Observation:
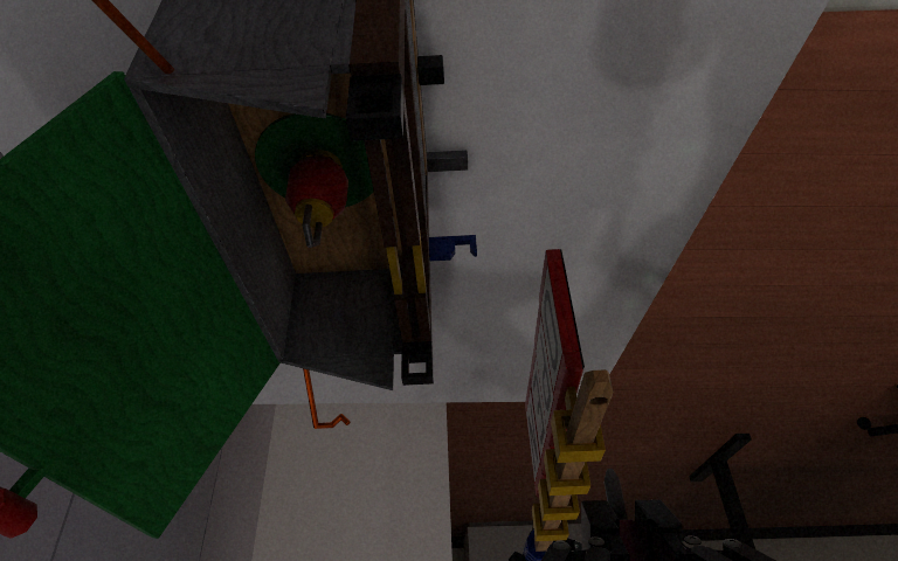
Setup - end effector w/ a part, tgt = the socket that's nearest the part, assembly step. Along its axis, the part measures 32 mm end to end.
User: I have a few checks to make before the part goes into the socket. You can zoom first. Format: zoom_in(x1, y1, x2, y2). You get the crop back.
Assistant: zoom_in(510, 330, 740, 560)
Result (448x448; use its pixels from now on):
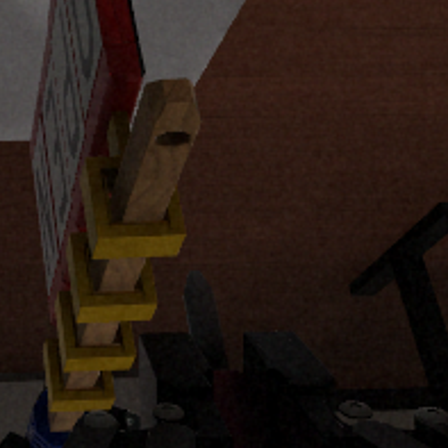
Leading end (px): (194, 271)
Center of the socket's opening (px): (172, 139)
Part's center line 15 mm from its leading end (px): (210, 357)
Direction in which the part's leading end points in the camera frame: [0.00, -0.75, 0.67]
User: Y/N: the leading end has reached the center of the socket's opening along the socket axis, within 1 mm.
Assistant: No
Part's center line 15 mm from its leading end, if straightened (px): (212, 360)
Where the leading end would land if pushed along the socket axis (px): (167, 139)
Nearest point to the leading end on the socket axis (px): (199, 271)
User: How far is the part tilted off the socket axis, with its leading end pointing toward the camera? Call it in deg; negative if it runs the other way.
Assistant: -5.3
